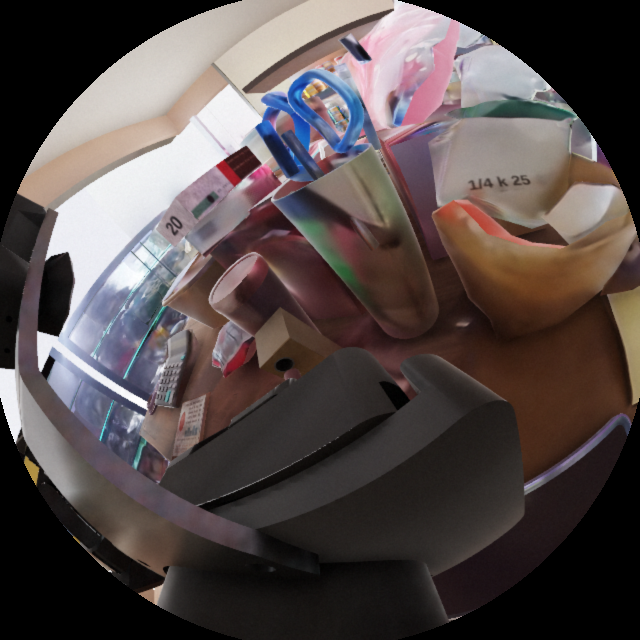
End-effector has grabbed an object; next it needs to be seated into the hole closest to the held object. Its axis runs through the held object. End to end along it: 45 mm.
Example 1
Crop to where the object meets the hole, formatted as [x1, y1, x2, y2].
[250, 300, 350, 400]
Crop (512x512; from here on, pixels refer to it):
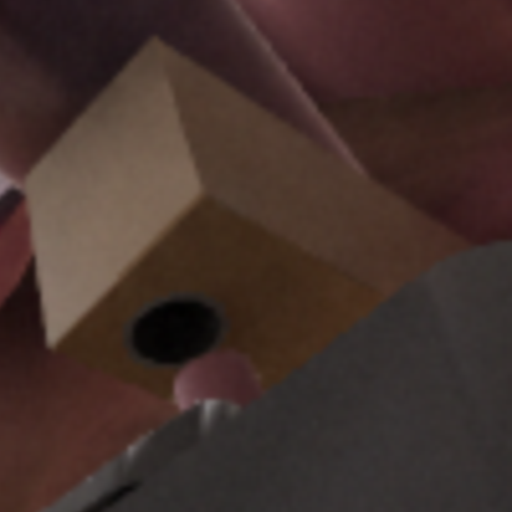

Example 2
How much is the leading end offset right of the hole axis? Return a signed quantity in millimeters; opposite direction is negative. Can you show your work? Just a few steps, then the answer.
Leading end at [212, 378], hole at [176, 332]
Gap along the axis ≈ 10.4 mm
Pushed straight in, it lands at [194, 317]
Its miss has a component of 21.9 px right
Scale that way ≈ 7.96 px/mm
Offset = 21.9 / 7.96 = 2.8 mm
Final answer: 2.8

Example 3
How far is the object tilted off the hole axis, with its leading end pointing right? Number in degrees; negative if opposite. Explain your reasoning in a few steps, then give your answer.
Leading end at [212, 378]
10 mm back along its center line: [242, 443]
If it were straight, that would be at [232, 442]
The difference has a component of 9.9 px right
At about 8.83 px/mm, that's 9.9 / 8.83 = 1.1 mm
Its back end leans asin(1.1 / 10) = 6° that way, so its leading end points left
Final answer: -6

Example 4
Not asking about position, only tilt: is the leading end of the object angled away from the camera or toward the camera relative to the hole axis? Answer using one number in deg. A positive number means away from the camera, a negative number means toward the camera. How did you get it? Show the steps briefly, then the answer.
If it were straight, the object would be seen about 50° from end-on
It's seen about 55° from end-on
Its back end leans 55 - 50 = 5° away from the camera, so its leading end points toward the camera
Final answer: -5
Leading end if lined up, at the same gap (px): [193, 393]
